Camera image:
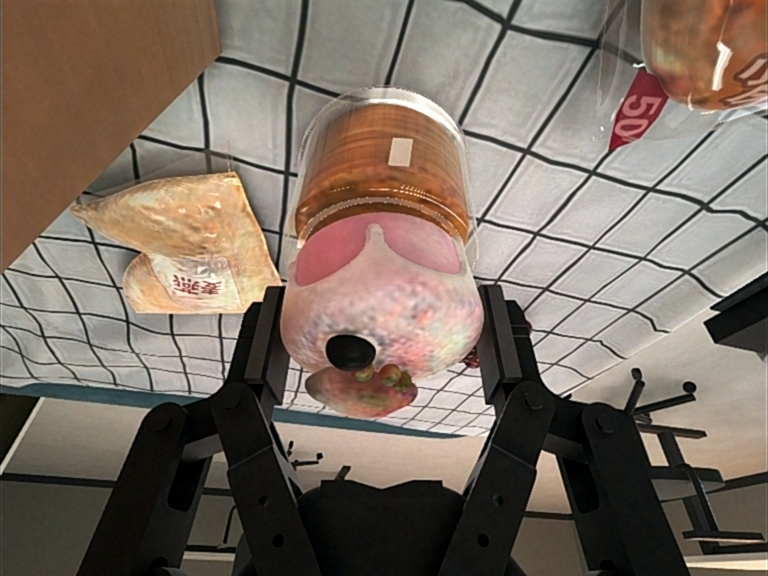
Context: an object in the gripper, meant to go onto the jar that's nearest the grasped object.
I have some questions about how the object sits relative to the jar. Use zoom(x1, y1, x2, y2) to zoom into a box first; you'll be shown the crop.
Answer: zoom(160, 60, 580, 480)
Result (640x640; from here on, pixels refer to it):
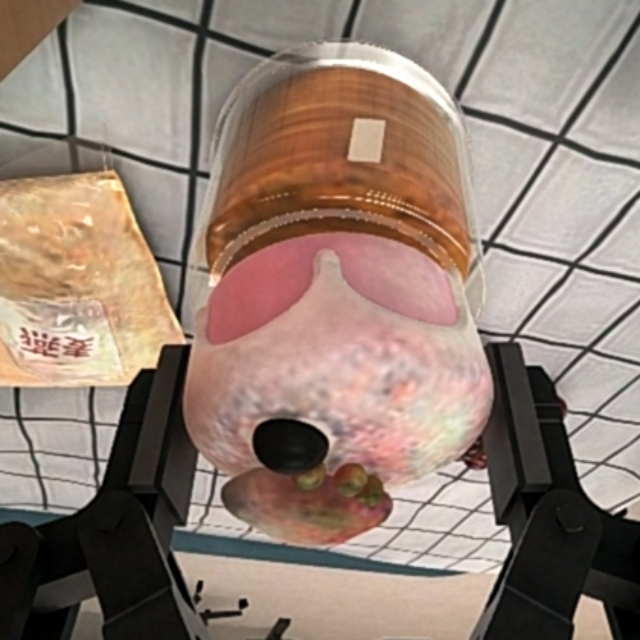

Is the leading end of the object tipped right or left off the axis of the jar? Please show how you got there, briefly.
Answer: Leading end at x=337, y=317
50 mm back along its center line: x=353, y=501
If it were straight, that would be at x=329, y=500
The difference has a component of 24.4 px right
At about 4.79 px/mm, that's 24.4 / 4.79 = 5.1 mm
Its back end leans asin(5.1 / 50) = 6° that way, so its leading end points left
Final answer: Left

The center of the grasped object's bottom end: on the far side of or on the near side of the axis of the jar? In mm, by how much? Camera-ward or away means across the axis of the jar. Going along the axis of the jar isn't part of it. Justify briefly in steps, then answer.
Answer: Leading end at x=337, y=317, jar at x=336, y=309
Gap along the axis ≈ 6.5 mm
Pushed straight on, it lands at x=337, y=298
Its miss has a component of 10.9 px to the near side
Scale that way ≈ 2.47 px/mm
Offset = 10.9 / 2.47 = 4.4 mm
Final answer: 4.4 mm to the near side

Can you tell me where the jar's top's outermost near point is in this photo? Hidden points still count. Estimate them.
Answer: x=341, y=188

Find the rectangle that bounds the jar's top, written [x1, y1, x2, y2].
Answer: [186, 189, 486, 390]

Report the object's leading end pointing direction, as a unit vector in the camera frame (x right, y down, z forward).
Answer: [-0.07, -0.80, 0.59]
